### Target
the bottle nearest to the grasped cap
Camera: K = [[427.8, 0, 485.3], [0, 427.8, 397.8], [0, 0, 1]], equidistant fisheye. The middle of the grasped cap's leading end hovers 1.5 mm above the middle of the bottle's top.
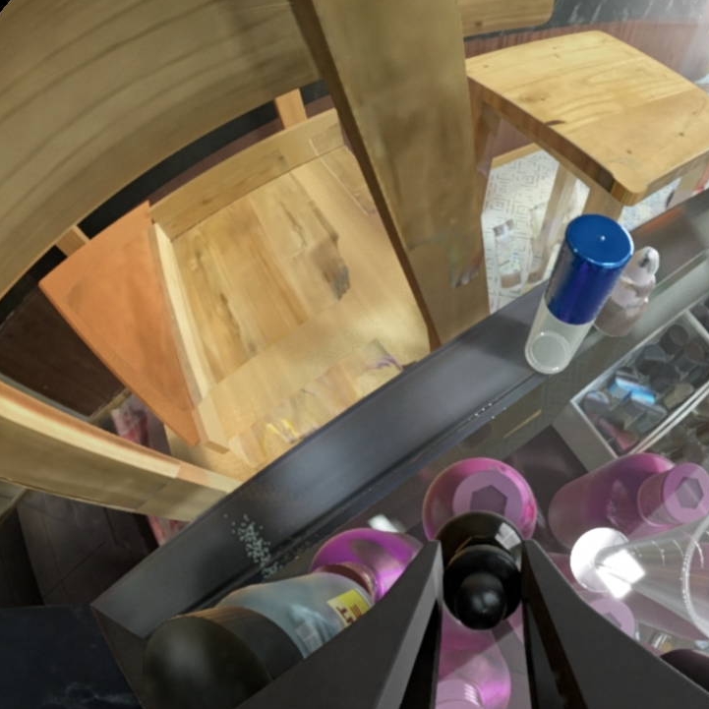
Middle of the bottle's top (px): (483, 563)
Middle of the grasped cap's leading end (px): (482, 580)
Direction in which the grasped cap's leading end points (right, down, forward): [0.01, 0.22, 0.98]
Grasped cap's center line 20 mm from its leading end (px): (481, 596)
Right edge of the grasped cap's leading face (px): (520, 580)
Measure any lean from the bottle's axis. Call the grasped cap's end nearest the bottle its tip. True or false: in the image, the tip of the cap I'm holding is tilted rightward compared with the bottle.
True
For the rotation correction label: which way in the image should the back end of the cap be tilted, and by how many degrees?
Right, 4°
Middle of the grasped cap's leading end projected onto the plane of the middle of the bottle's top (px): (482, 580)
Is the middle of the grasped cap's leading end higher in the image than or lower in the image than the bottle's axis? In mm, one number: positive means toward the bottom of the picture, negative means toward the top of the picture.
4.9
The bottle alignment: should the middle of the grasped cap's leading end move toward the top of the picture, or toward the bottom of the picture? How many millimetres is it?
4.9 mm up
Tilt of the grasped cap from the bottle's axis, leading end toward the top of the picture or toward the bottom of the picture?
Up
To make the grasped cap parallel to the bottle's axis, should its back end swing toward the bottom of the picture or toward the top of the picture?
Up
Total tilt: 7°
